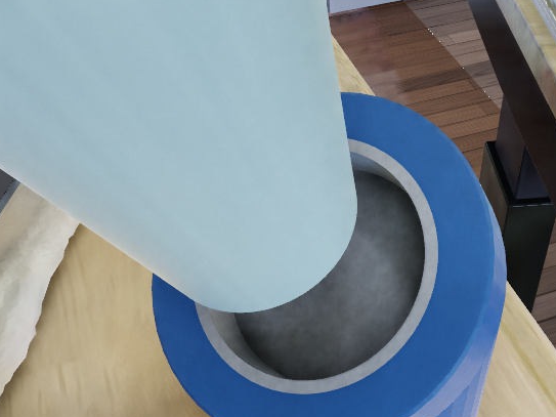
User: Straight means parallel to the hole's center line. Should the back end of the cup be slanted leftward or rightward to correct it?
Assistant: It should be slanted leftward.
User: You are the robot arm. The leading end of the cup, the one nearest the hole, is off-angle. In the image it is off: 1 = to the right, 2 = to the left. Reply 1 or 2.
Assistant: 2
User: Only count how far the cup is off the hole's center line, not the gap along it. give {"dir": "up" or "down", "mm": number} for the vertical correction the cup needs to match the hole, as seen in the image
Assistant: {"dir": "down", "mm": 10.1}
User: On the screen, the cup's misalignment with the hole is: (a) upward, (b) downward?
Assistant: (a) upward
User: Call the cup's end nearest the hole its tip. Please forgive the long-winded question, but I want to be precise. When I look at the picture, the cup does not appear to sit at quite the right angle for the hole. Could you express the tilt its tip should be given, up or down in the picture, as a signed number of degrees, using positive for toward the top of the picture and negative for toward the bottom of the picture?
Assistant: +14°
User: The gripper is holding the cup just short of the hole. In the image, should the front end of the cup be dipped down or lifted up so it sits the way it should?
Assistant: up
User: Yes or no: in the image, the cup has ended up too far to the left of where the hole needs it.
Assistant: Yes
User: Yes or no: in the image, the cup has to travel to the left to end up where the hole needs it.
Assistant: No
